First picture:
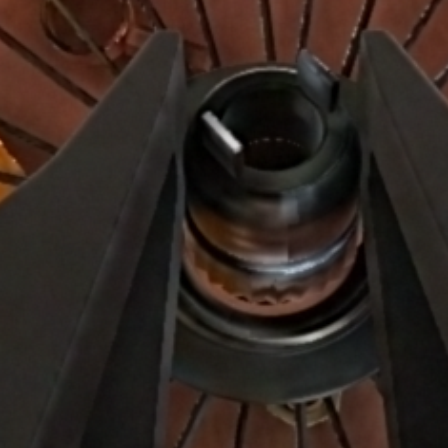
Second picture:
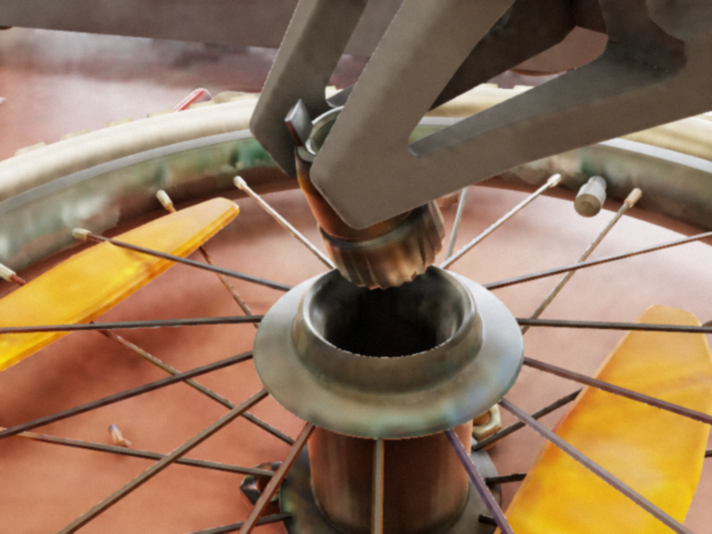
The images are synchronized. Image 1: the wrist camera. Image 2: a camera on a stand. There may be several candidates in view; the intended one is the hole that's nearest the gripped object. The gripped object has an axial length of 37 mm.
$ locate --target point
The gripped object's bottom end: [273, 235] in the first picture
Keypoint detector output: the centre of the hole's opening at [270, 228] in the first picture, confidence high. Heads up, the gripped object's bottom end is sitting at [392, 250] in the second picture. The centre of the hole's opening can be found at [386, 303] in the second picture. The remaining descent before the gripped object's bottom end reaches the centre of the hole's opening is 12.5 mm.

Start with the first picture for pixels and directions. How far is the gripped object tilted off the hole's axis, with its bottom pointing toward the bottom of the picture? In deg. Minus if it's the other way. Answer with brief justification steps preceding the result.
Bottom at [273, 235]
30 mm back along its center line: [271, 130]
If it were straight, that would be at [276, 222]
The difference has a component of 94.4 px toward the top of the picture
At about 8.58 px/mm, that's 94.4 / 8.58 = 11.0 mm
Its top leans asin(11.0 / 30) = 22° that way, so its bottom points toward the bottom of the picture
Answer: 22
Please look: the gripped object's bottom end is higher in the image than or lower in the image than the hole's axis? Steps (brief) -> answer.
Bottom at [273, 235], hole at [270, 228]
Gap along the axis ≈ 12.5 mm
Pushed straight in, it lands at [272, 239]
Its miss has a component of 11.7 px toward the bottom of the picture
Scale that way ≈ 6.22 px/mm
Offset = 11.7 / 6.22 = 1.9 mm
Answer: Lower
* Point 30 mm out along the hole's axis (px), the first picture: [272, 214]
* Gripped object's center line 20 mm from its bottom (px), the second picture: [359, 178]
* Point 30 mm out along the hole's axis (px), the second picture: [384, 176]
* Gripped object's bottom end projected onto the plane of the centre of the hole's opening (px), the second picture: [393, 299]
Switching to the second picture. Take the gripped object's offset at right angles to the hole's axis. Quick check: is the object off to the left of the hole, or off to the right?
It's off to the right.
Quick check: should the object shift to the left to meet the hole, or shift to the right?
It should shift to the left.
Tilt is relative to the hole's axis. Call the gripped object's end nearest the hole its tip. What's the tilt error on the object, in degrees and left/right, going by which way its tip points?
17° right
